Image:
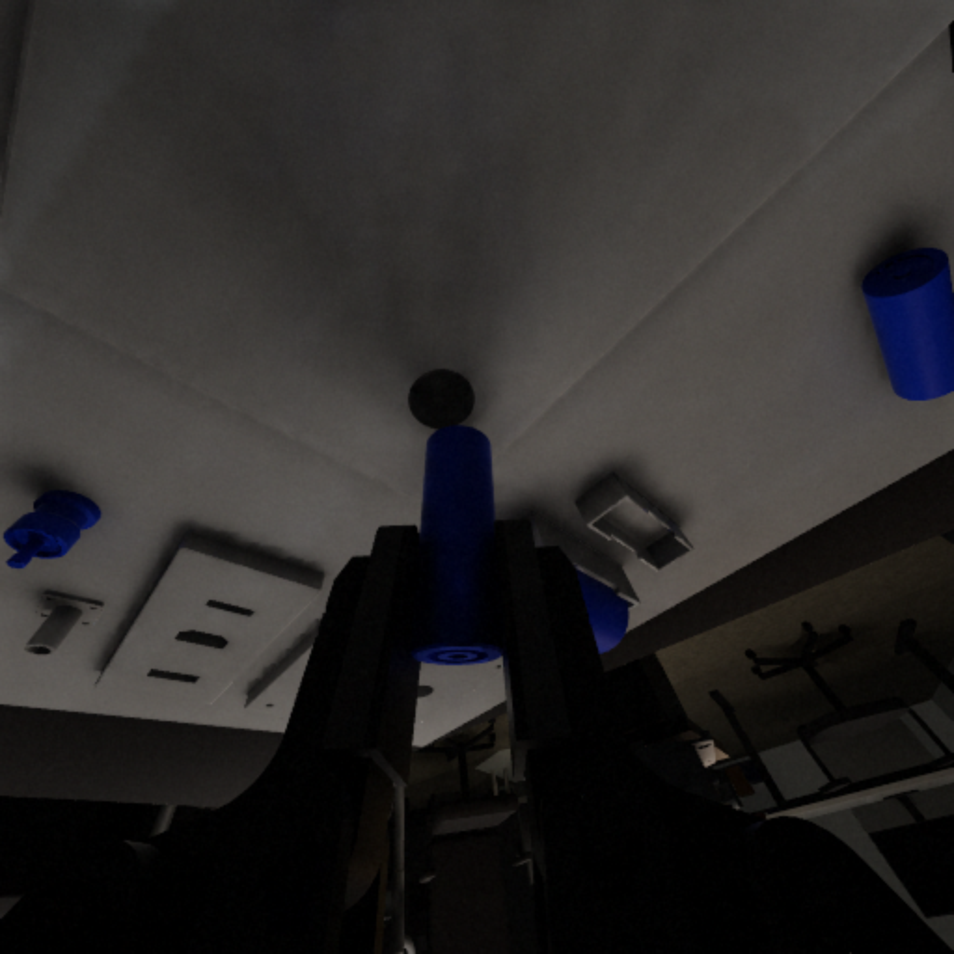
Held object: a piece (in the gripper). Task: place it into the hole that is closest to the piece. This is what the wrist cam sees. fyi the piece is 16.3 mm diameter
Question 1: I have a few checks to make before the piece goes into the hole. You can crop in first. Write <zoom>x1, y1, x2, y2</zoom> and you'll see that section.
<zoom>180, 310, 640, 770</zoom>
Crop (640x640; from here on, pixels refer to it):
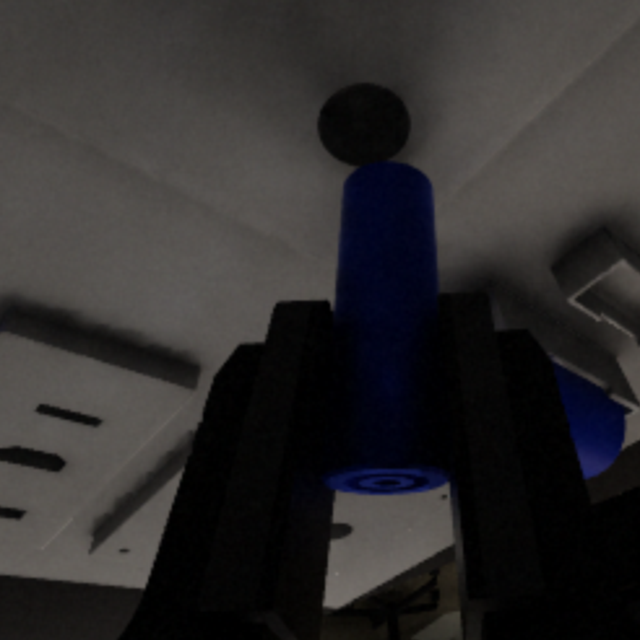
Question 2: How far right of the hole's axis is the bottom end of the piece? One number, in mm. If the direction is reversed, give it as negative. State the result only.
2.4
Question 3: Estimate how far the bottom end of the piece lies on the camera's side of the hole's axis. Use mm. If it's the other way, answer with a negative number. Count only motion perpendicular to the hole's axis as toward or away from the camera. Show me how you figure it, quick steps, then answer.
Leading end at (388,191), hole at (364,127)
Gap along the axis ≈ 9.2 mm
Pushed straight in, it lands at (383,164)
Its miss has a component of 39.1 px away from the camera
Scale that way ≈ 4.62 px/mm
Offset = 39.1 / 4.62 = 8.5 mm
Answer: -8.5
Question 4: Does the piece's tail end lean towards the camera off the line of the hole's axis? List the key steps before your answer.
Leading end at (388,191)
30 mm back along its center line: (387,344)
If it were straight, that would be at (410,315)
The difference has a component of 30.5 px away from the camera
At about 4.53 px/mm, that's 30.5 / 4.53 = 6.7 mm
Its tail end leans asin(6.7 / 30) = 13° that way, so its leading end points towards the camera
Answer: no
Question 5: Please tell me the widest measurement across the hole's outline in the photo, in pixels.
92 px
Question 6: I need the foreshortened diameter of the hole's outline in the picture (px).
82 px
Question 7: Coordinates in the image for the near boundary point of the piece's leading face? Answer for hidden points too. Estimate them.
(381,159)
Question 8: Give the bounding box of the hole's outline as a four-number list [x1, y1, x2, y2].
[318, 83, 409, 166]
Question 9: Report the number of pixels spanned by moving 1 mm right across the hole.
5.5
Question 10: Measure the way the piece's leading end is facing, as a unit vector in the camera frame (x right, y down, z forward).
[-0.03, -0.80, 0.60]
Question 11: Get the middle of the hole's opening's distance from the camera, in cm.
9.8 cm
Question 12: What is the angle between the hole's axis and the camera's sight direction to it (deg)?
28°
